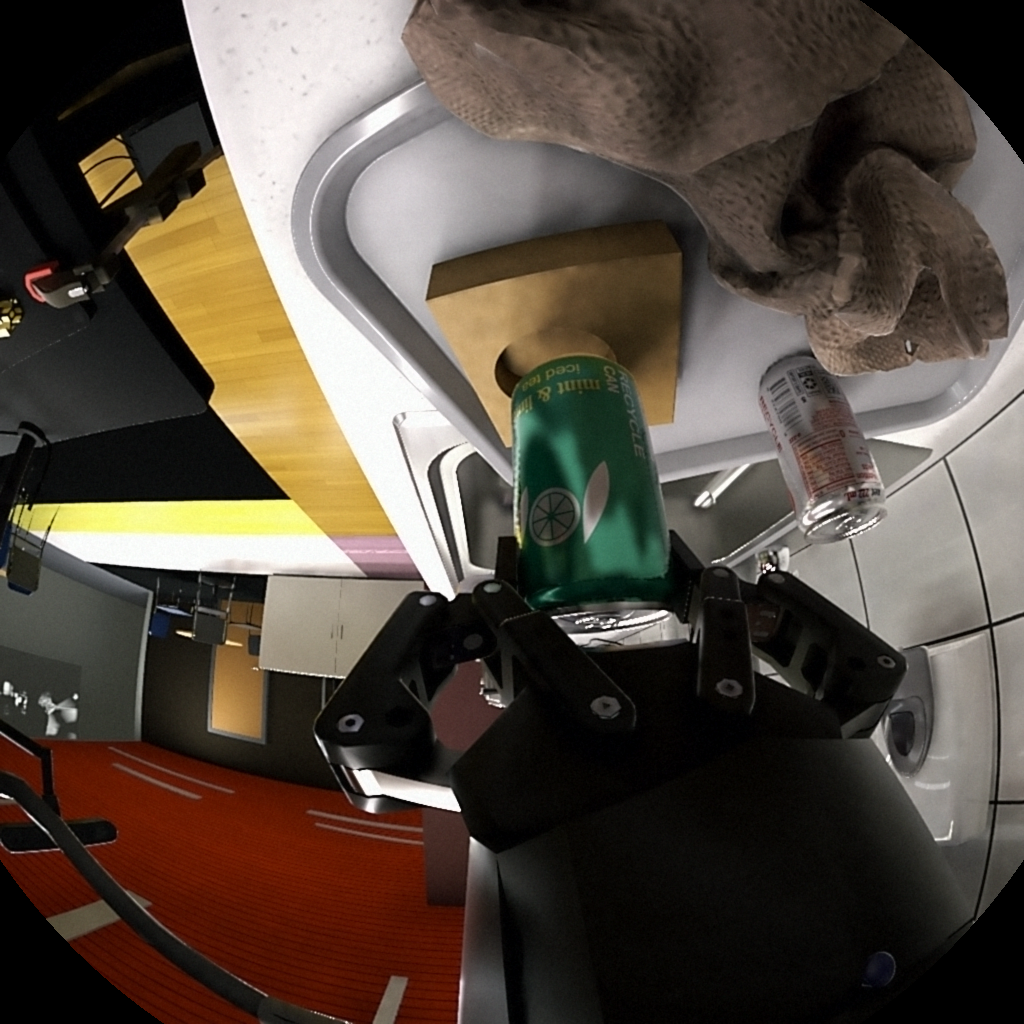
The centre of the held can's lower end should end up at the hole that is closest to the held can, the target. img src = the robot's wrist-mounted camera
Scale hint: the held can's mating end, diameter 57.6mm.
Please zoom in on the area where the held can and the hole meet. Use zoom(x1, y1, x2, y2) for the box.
zoom(260, 230, 820, 790)
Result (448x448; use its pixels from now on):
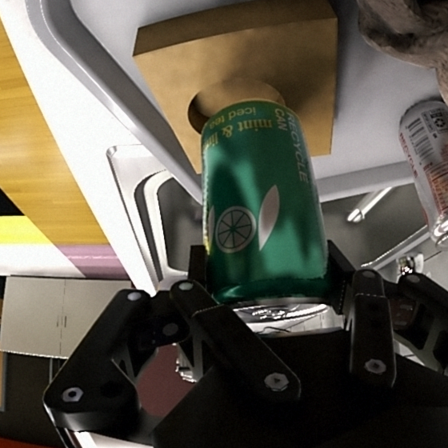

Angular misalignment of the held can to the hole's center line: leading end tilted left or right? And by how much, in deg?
left, 0.5°

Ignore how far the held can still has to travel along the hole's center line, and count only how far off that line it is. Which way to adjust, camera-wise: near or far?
Far.

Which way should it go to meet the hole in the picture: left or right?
Left

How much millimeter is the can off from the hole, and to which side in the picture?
7 mm to the right
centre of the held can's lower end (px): (250, 125)
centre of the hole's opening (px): (236, 114)
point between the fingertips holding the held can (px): (260, 256)
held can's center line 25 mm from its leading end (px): (255, 161)
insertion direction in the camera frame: [-0.02, -0.92, 0.40]
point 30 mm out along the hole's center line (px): (240, 154)
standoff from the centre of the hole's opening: 14 mm
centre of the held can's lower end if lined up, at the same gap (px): (238, 132)
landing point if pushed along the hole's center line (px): (248, 107)
